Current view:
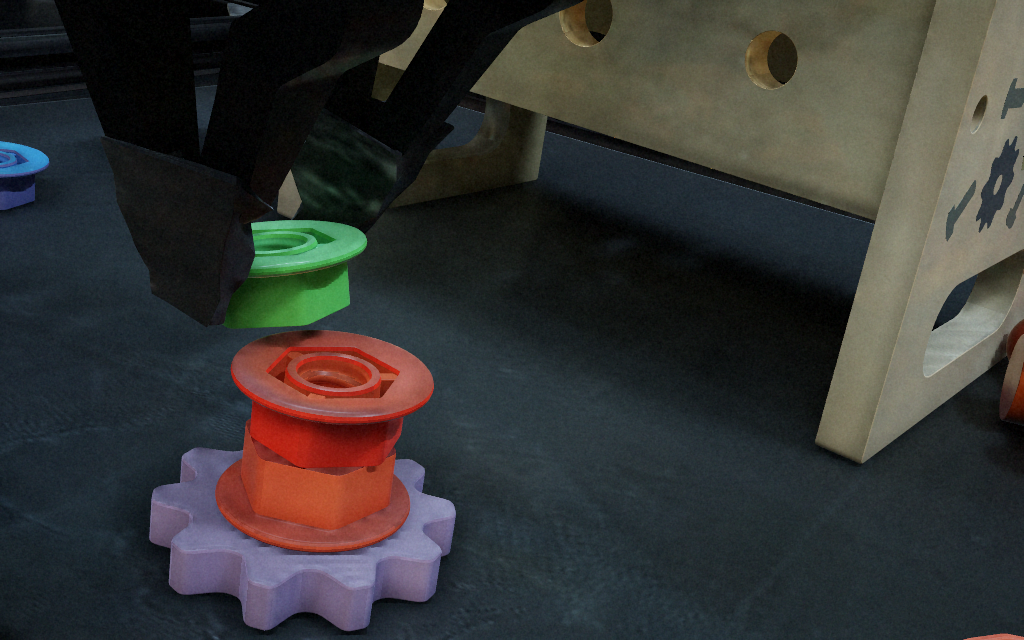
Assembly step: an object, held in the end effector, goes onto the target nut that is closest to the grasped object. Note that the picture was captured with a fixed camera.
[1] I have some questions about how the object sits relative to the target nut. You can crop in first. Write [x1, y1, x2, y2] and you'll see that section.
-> [90, 130, 600, 640]
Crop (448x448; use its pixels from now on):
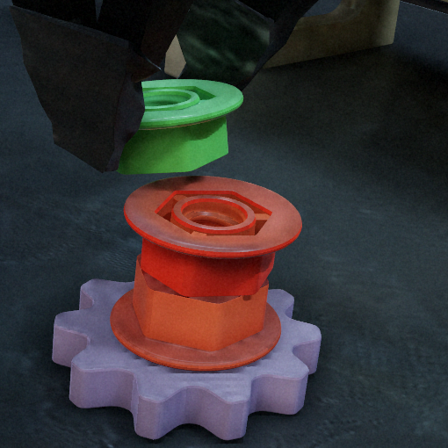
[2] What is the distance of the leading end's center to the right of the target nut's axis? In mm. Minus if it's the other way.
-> -11.1
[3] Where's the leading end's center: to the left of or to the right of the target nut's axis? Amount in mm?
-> left, 11.1 mm
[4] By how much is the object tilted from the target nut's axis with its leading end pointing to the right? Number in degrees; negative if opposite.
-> 10
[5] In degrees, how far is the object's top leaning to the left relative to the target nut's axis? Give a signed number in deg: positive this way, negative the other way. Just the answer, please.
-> 10
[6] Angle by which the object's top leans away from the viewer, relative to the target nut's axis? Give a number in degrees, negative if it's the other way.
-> 5
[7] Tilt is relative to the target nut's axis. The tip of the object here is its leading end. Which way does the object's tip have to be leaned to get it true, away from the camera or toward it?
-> Away
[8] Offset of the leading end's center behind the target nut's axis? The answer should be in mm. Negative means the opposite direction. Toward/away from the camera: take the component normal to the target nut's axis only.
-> 18.7
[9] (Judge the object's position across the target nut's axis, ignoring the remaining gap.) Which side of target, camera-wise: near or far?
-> Far.
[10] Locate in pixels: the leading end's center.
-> [164, 156]
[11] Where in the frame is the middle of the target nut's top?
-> [214, 209]
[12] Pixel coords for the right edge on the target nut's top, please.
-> [303, 217]
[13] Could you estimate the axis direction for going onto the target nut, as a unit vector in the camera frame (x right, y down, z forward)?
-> [-0.16, 0.92, 0.36]
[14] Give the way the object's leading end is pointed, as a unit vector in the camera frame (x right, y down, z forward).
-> [0.03, 0.95, 0.31]
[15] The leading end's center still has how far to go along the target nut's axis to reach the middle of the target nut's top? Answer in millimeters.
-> 2.5 mm
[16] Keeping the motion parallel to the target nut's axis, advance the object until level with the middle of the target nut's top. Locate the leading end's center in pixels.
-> [163, 167]
